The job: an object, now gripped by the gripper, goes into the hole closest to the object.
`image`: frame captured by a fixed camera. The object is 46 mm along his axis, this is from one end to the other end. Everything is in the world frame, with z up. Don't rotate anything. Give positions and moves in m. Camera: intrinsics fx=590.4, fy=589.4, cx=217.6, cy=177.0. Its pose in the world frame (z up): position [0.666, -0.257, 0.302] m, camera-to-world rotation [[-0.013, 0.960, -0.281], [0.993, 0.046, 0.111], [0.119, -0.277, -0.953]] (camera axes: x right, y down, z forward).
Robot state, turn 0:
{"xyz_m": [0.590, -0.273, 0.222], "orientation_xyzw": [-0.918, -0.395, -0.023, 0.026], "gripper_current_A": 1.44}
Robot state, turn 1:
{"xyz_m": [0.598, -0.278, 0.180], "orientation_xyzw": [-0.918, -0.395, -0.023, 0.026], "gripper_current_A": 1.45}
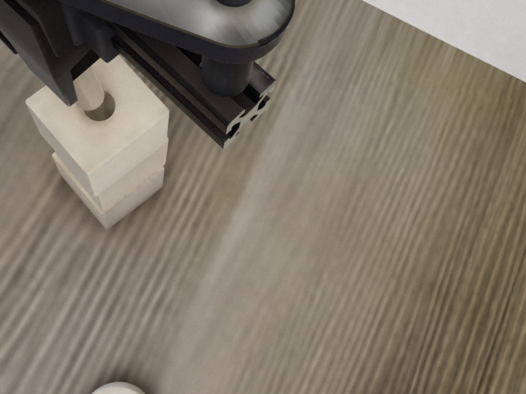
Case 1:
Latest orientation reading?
[-0.918, -0.395, -0.023, 0.026]
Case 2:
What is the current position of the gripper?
[0.598, -0.278, 0.180]
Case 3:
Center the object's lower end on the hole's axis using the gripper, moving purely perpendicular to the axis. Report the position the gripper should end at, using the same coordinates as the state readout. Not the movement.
[0.599, -0.276, 0.180]
